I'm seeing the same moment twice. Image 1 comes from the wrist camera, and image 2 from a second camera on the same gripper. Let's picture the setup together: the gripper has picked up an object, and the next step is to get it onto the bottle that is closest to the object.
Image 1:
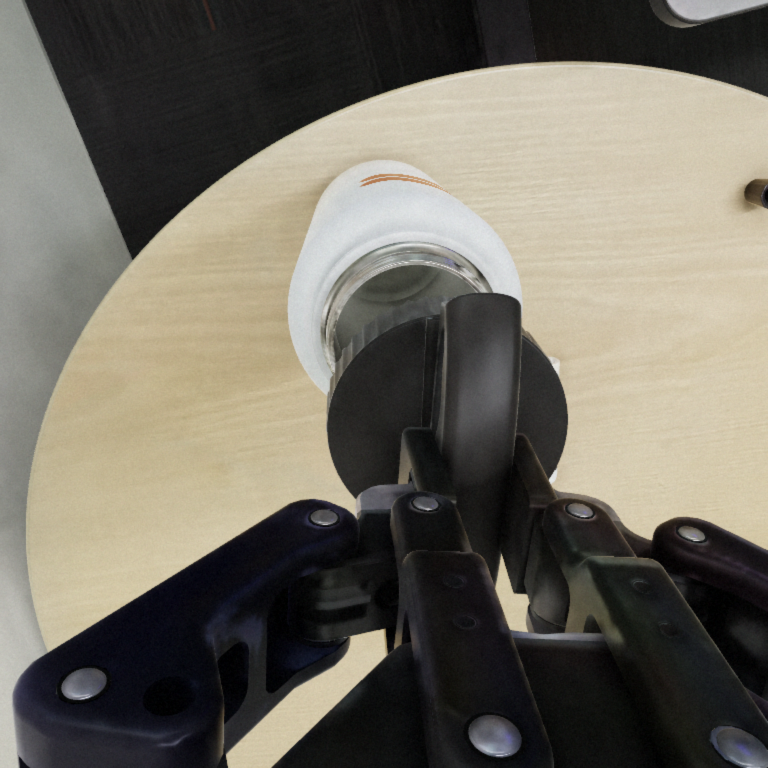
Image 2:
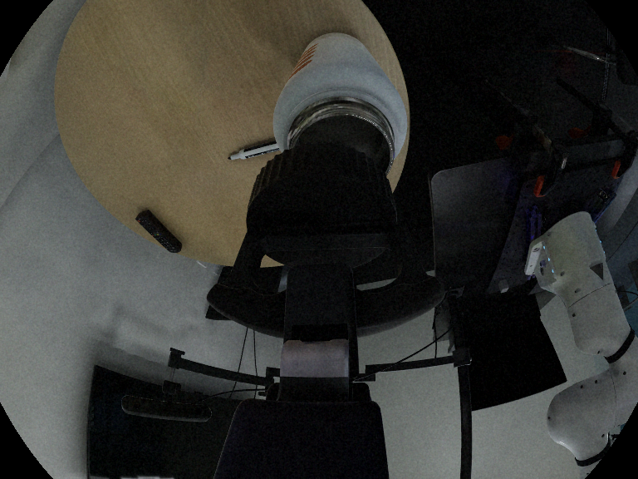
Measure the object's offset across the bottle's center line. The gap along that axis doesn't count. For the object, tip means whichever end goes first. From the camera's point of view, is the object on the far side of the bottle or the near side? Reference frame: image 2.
The far side
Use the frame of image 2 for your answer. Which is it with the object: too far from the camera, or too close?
Too far from the camera, 7.3 mm.
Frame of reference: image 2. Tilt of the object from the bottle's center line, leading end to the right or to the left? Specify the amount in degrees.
Left, 1 degree
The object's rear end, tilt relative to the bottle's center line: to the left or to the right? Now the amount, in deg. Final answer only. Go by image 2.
Right, 1 degree
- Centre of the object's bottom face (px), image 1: (440, 404)
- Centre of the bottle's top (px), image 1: (414, 345)
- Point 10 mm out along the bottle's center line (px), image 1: (417, 354)
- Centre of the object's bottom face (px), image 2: (322, 201)
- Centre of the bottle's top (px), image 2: (341, 160)
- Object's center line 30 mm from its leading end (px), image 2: (321, 252)
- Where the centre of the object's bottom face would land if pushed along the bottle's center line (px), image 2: (323, 170)
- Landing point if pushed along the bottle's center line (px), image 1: (430, 375)
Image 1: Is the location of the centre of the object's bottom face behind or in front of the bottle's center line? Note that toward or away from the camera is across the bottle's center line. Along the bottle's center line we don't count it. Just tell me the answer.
Behind
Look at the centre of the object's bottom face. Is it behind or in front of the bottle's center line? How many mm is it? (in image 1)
Behind, 12.3 mm
